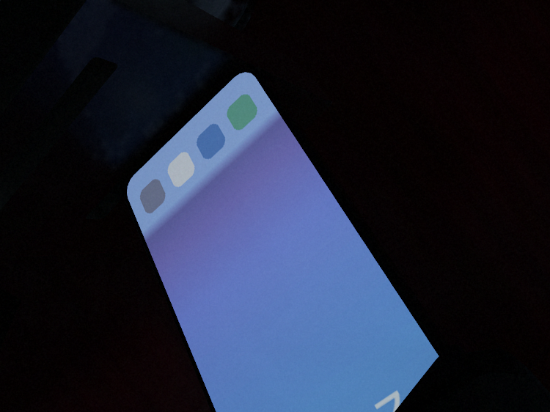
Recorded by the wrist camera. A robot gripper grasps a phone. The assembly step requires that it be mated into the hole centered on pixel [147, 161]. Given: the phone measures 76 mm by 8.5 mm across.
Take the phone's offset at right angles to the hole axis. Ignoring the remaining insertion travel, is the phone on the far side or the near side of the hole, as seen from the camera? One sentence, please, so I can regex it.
It is on the near side.
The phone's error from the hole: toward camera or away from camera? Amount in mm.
Toward camera, 11.8 mm.
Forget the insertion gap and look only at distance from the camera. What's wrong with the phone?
Too close to the camera.
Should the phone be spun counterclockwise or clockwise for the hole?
Counterclockwise
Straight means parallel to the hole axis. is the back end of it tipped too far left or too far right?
left
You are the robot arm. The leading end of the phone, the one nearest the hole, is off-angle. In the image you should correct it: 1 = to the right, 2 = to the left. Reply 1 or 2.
2
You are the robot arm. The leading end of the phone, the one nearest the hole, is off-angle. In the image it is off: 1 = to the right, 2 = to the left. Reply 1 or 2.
1
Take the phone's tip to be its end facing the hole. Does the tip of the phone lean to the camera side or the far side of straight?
It leans to the far side, by 11°.
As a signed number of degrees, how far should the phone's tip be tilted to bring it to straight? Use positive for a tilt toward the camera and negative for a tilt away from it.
+11°
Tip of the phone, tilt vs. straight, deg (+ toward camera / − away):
-11°
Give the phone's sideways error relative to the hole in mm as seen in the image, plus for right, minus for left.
+20.6 mm
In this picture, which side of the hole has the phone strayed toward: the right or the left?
It has strayed toward the right.
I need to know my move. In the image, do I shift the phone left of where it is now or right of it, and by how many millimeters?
Left of it, 20.6 mm
